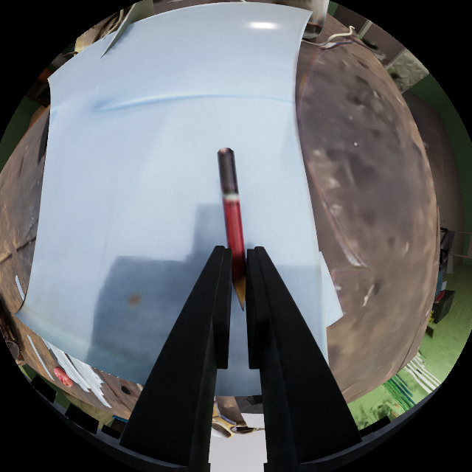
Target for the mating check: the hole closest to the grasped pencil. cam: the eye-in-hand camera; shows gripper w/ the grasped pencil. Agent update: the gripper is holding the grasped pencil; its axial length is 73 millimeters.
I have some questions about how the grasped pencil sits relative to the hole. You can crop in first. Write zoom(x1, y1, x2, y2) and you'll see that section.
zoom(170, 220, 370, 420)
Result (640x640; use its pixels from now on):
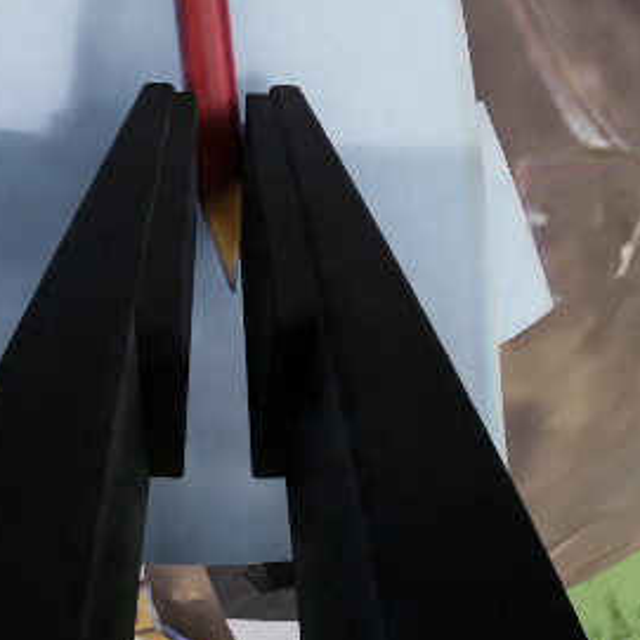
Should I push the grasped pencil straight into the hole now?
Not yet. Swing the grasped pencil's back end 6 deg to the left and 2 deg further from the camera, pivoting on its leading end. Move the grasped pencil 0.56 cm to the left and 0.32 cm further from the camera. Then push it straight in.
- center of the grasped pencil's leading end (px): (233, 291)
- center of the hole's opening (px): (276, 570)
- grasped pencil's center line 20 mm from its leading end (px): (218, 163)
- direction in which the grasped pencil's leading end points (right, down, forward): [0.11, 0.99, 0.10]
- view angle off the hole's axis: 33 deg
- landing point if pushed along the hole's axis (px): (305, 573)
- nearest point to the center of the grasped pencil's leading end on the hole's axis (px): (193, 291)
